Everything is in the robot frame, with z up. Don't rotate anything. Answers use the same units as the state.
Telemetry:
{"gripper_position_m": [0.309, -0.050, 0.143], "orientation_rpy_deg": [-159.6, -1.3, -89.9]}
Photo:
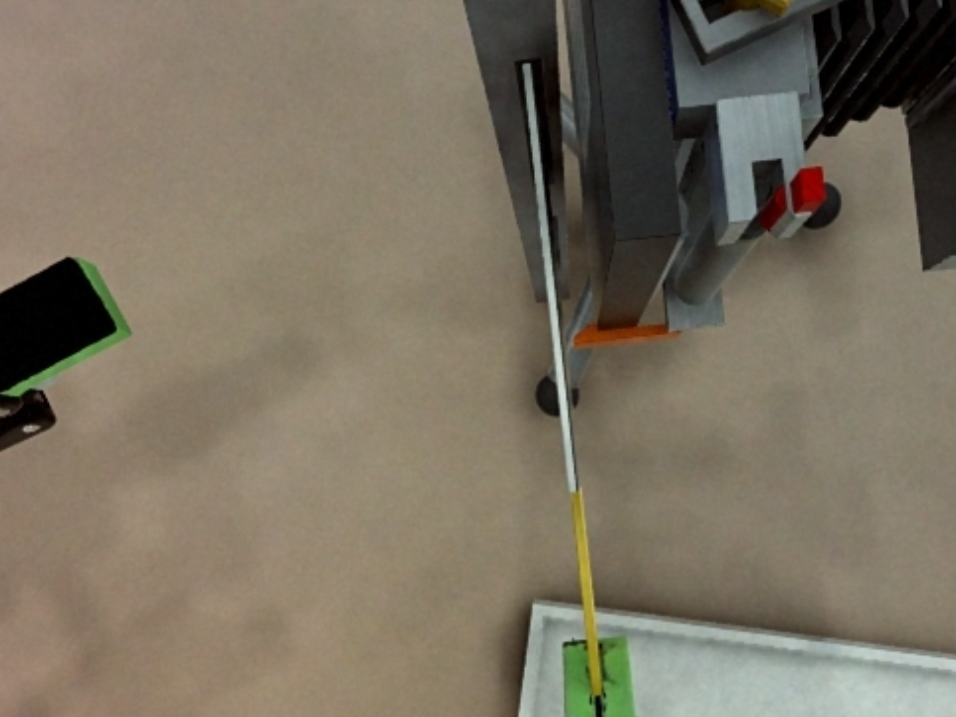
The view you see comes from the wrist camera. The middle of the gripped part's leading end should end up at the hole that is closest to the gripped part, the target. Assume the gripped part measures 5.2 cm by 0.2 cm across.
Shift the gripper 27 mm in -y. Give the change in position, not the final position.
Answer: [0.000, -0.027, 0.000]

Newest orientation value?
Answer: [-159.6, -1.3, -89.9]
